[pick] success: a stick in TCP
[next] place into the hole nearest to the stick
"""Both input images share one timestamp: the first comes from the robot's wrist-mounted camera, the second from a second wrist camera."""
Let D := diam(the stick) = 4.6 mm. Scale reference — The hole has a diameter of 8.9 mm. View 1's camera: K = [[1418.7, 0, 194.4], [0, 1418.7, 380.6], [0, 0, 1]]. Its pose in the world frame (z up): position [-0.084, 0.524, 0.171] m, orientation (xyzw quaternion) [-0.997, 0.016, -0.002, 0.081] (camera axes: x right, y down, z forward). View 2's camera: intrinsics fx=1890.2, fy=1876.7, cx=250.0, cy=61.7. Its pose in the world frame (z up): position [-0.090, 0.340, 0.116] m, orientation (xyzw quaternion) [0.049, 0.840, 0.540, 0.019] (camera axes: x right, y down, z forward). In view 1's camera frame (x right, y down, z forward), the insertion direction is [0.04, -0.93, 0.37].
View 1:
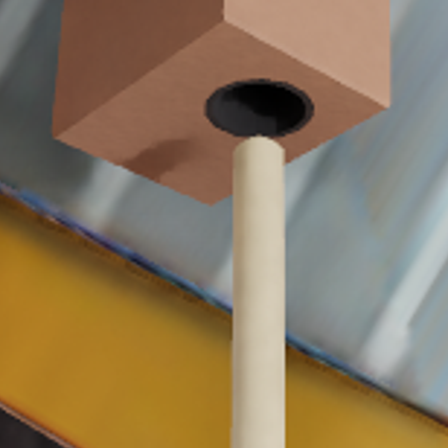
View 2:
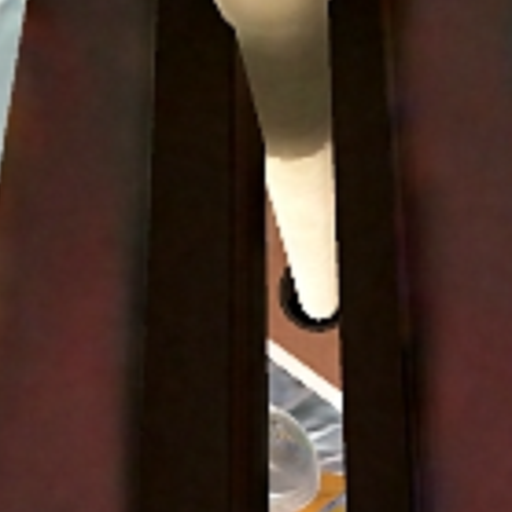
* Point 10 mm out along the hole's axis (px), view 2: [319, 284]
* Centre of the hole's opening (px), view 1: [259, 110]
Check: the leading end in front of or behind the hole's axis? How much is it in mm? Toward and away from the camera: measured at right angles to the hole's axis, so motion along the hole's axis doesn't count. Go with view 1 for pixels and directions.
In front, 1.6 mm
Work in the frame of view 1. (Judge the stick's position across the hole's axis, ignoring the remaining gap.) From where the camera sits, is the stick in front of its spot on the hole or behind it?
in front
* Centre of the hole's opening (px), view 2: [318, 291]
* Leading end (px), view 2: [319, 301]
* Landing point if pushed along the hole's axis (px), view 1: [259, 100]
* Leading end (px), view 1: [258, 143]
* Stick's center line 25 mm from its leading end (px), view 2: [317, 284]
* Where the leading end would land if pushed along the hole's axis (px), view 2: [319, 304]
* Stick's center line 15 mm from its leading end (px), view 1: [258, 290]
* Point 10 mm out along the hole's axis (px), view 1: [256, 203]
